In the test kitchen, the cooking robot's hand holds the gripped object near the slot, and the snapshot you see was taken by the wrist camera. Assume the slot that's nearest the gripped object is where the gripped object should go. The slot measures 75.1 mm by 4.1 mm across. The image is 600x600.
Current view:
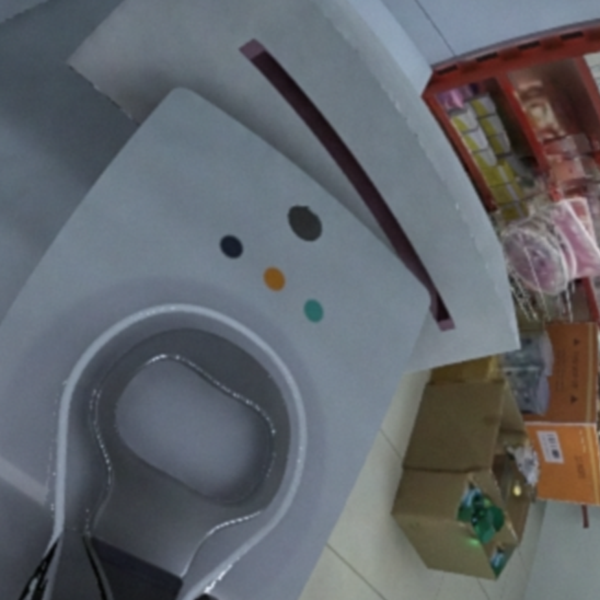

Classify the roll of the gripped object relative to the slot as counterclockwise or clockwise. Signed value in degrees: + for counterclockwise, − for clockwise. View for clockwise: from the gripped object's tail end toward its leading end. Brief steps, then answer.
Across its leading end, its midline runs from x=180, y=84 to x=430, y=295
Matched to the slot, that would run from x=198, y=67 to x=407, y=298
So it's rolled about 11° counterclockwise
=> +11

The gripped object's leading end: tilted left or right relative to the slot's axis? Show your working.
Leading end at x=323, y=189
50 mm back along its center line: x=220, y=380
If it were straight, that would be at x=275, y=334
The difference has a component of 51.8 px left
At about 6.44 px/mm, that's 51.8 / 6.44 = 8.0 mm
Its tail end leans asin(8.0 / 50) = 9° that way, so its leading end points right
=> Right

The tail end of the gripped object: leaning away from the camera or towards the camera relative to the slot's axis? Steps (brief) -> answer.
Leading end at x=323, y=189
50 mm back along its center line: x=220, y=380
If it were straight, that would be at x=275, y=334
The difference has a component of 74.9 px away from the camera
At about 4.38 px/mm, that's 74.9 / 4.38 = 17.1 mm
Its tail end leans asin(17.1 / 50) = 20° that way, so its leading end points towards the camera
=> Away
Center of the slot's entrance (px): x=369, y=194
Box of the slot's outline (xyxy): [249, 49, 451, 322]
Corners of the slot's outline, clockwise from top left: x=249, y=60, x=265, y=49, x=451, y=318, x=436, y=322
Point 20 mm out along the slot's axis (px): x=363, y=236
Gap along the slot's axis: 5.0 mm
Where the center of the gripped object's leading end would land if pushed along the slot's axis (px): x=325, y=180
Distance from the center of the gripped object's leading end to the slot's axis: 9.7 mm
